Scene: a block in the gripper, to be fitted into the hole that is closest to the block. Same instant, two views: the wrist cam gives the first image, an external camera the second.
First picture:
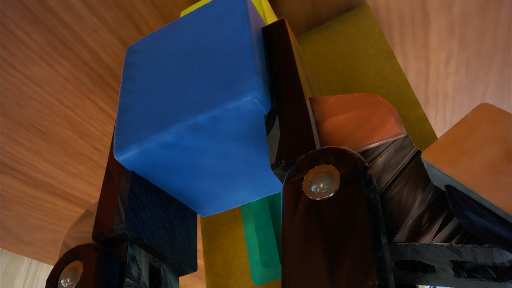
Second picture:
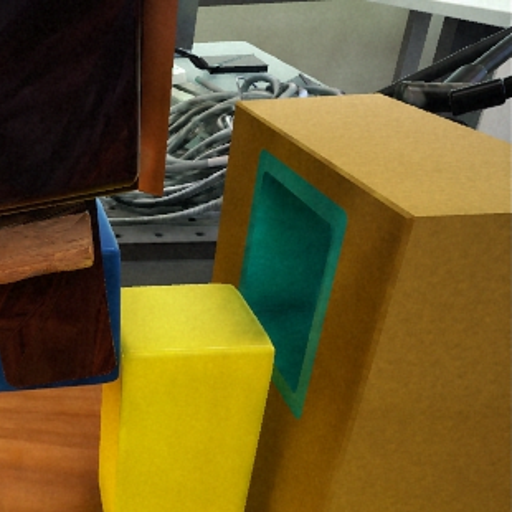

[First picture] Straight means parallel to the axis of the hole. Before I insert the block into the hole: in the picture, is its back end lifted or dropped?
Lifted
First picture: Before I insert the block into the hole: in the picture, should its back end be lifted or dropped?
Dropped
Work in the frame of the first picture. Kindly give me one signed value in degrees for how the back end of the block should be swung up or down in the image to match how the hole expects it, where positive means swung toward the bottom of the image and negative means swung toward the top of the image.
+2.4°
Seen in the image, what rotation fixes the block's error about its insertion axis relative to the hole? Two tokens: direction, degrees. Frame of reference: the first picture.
anticlockwise 2.2
